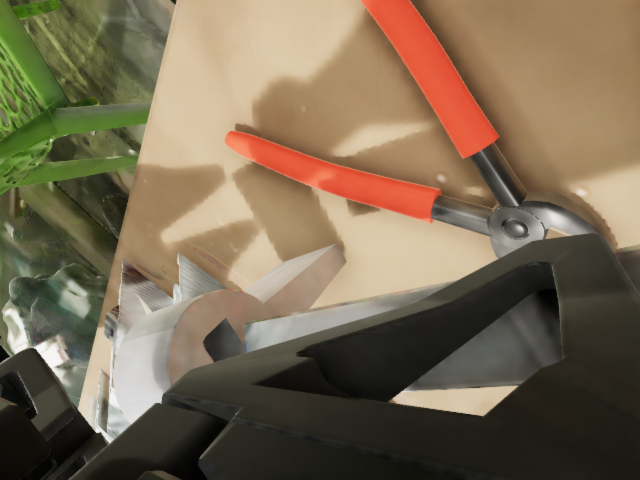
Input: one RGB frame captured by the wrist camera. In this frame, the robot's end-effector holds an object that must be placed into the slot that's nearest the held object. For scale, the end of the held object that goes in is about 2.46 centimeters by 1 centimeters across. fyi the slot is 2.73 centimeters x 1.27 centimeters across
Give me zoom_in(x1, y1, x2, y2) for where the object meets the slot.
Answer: zoom_in(150, 280, 300, 430)
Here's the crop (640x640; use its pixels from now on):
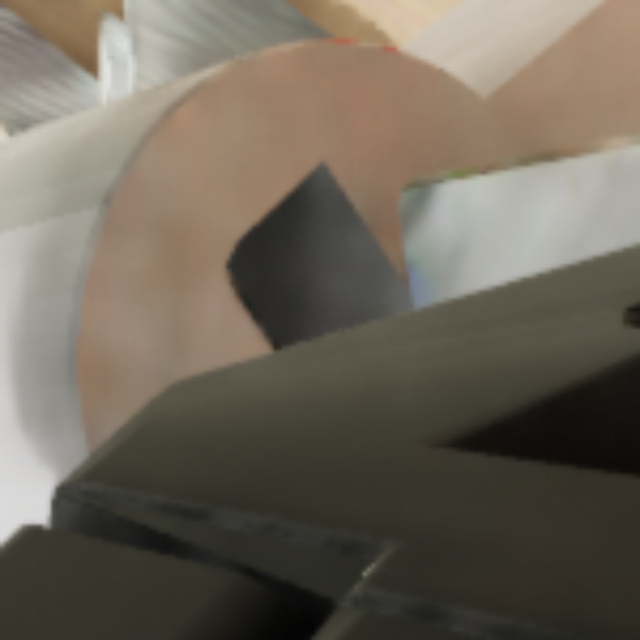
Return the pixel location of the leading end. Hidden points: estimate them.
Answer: (466, 335)
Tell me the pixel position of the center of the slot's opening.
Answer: (364, 350)
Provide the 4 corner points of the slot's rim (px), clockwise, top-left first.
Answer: (213, 260), (323, 160), (503, 433), (406, 545)
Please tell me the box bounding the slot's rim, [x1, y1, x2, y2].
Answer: [213, 160, 503, 545]
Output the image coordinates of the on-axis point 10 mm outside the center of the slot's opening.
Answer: (443, 337)
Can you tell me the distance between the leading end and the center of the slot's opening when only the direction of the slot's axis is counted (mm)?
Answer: 12.2 mm
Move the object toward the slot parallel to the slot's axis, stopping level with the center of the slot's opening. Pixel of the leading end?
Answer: (369, 351)
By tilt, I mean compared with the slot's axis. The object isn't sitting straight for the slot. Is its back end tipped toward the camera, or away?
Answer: Away
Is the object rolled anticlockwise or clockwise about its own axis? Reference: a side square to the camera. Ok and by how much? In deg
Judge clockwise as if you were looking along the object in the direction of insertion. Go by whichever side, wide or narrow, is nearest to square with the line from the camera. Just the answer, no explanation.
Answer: anticlockwise, 6°
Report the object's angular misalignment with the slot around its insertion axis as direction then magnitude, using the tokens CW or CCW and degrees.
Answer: CW 27
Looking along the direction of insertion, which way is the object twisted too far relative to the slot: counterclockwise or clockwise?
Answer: clockwise
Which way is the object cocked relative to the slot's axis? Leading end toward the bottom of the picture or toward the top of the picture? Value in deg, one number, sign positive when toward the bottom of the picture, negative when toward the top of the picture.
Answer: -1
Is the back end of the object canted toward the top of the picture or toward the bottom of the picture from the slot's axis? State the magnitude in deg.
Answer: down, 1°
